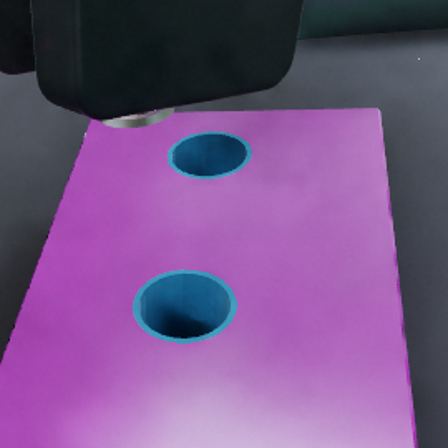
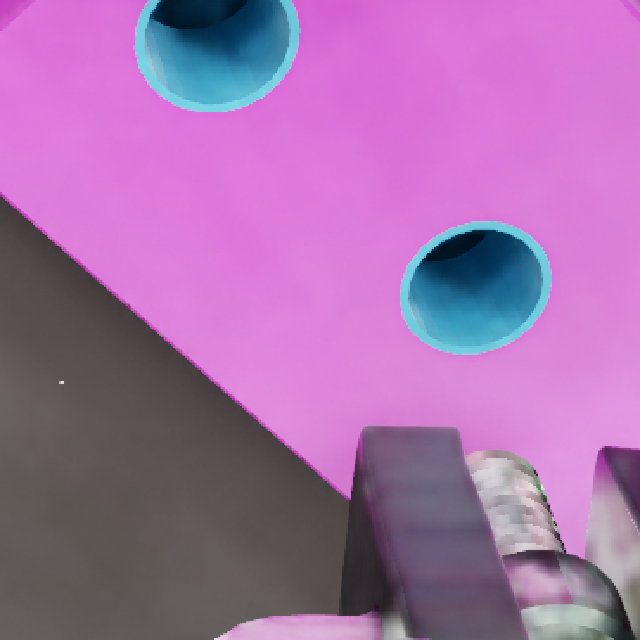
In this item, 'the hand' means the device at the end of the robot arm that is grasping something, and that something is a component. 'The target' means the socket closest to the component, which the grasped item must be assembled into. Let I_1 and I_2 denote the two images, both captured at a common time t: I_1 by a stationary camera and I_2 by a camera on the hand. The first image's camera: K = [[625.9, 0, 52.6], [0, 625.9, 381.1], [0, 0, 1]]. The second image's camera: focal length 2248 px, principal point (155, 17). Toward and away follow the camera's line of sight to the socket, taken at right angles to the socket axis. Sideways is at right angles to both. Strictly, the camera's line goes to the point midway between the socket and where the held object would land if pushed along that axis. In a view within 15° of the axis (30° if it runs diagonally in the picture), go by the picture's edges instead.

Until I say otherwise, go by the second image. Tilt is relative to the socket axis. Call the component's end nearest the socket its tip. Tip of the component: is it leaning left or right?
Right.

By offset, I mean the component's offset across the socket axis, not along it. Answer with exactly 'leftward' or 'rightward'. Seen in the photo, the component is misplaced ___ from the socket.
leftward

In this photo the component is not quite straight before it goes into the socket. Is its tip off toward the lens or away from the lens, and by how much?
Away from the lens, 6°

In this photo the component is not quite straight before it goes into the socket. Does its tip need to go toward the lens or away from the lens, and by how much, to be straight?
Toward the lens, 6°
